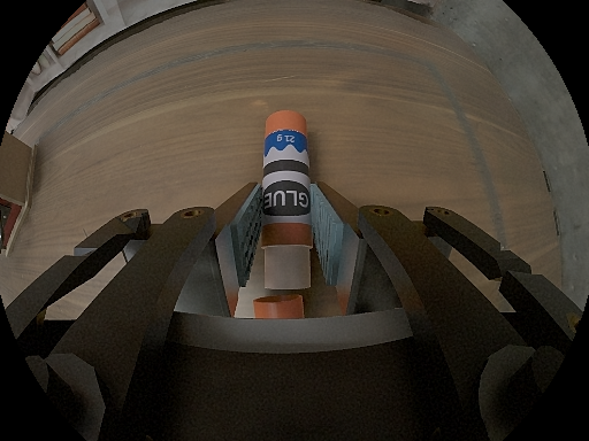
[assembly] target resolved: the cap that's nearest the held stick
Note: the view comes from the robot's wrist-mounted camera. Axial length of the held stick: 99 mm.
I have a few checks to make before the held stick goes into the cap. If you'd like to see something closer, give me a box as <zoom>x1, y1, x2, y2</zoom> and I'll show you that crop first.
<zoom>210, 150, 390, 330</zoom>
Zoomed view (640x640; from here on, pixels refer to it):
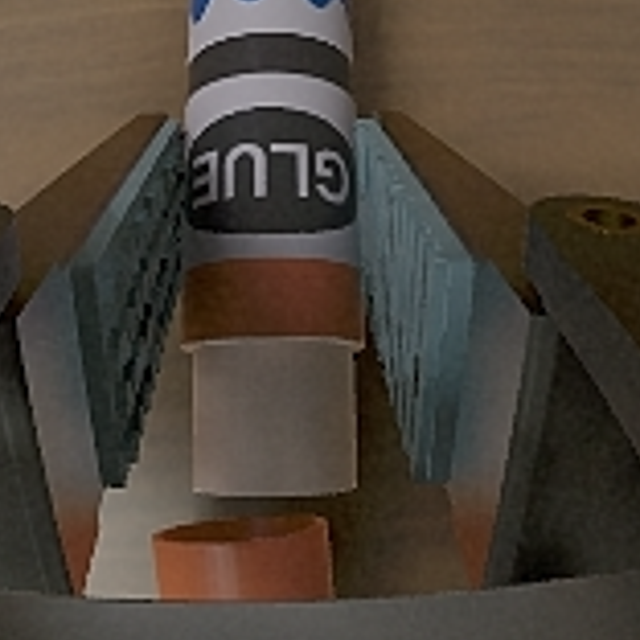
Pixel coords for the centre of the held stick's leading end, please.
(275, 489)
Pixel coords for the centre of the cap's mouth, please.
(239, 528)
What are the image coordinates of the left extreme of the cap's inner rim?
(160, 534)
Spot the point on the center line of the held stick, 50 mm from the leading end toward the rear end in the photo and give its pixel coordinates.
(270, 151)
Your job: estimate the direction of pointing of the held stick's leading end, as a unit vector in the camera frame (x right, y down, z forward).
[0.02, 0.97, -0.23]
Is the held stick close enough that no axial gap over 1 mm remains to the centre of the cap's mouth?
No
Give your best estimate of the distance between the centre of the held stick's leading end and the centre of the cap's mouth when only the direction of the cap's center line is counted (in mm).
6 mm
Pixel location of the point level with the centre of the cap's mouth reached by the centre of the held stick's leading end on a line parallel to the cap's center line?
(279, 530)
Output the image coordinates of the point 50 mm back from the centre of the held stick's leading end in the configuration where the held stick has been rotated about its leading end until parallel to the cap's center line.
(244, 151)
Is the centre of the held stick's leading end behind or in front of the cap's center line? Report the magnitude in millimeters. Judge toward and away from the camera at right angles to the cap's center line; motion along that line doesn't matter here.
Hard to tell from this view: somewhere between 12 mm in front and 6 mm behind. A closer look or another angle would help.
